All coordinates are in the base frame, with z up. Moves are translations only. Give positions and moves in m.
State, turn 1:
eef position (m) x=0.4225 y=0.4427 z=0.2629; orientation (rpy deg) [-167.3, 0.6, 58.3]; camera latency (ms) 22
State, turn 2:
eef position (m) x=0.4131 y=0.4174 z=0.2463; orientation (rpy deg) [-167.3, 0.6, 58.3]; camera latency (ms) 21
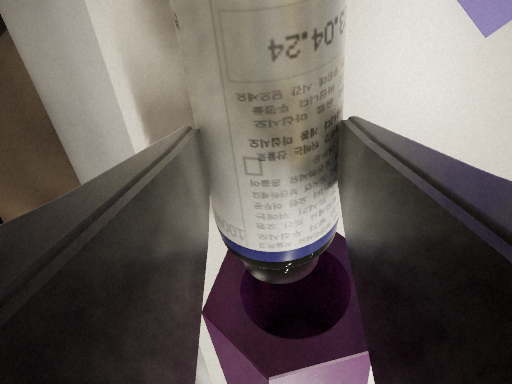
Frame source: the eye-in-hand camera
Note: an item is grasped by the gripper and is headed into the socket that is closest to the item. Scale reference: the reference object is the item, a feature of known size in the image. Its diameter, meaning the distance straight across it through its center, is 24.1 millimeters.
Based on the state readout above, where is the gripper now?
x=0.4131 y=0.4174 z=0.2463

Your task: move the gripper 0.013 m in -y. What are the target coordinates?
x=0.4131 y=0.4044 z=0.2463

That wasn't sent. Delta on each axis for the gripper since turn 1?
x=-0.0094 y=-0.0253 z=-0.0166
